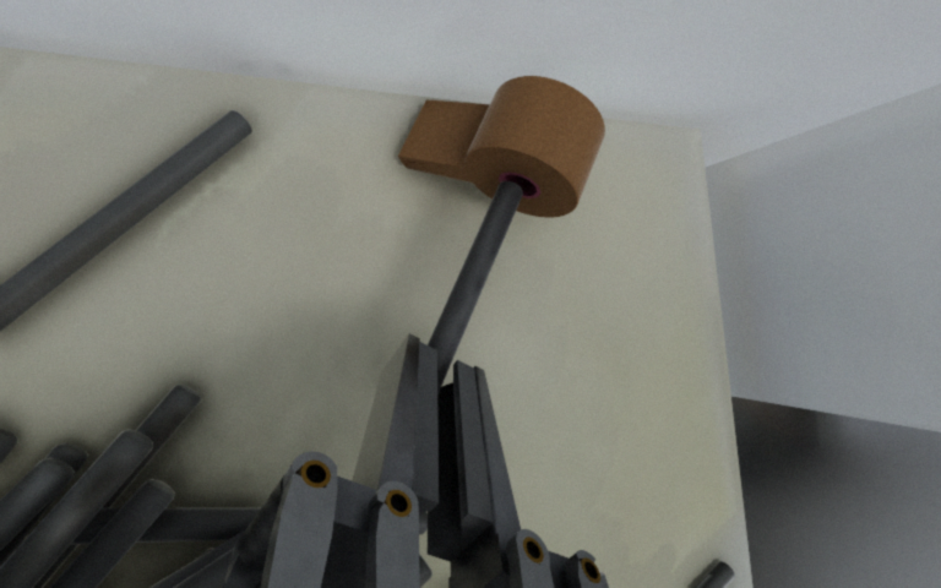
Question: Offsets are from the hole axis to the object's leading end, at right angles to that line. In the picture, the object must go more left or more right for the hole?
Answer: More right
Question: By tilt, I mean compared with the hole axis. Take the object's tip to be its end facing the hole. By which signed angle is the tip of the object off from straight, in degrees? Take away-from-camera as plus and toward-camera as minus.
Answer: +4°
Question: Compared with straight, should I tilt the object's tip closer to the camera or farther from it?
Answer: Closer to the camera.
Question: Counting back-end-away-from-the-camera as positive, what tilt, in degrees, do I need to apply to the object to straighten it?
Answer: 4 degrees
